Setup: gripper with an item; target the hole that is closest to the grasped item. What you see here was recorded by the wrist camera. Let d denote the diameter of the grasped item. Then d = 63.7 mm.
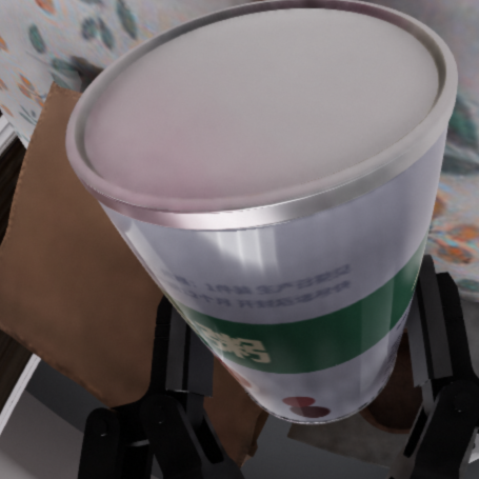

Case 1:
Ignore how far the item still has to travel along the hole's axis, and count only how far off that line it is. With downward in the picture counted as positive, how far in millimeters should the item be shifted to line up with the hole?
-5.0 mm
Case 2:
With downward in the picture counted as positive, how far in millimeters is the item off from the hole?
+5.0 mm
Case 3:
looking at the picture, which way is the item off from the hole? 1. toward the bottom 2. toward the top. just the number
1
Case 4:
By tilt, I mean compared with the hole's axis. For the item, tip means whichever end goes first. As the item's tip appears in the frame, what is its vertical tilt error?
Tip tilted down
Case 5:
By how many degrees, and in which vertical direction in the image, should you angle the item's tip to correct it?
4° up
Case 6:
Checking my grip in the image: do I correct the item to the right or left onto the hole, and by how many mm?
Right, 25.7 mm
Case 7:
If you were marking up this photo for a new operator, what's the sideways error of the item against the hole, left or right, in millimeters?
Left, 25.7 mm
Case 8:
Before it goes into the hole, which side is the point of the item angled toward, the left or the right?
It's angled toward the left.
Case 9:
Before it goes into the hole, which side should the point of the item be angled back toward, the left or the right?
It should be angled back toward the right.
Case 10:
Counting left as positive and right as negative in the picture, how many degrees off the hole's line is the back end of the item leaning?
-12°
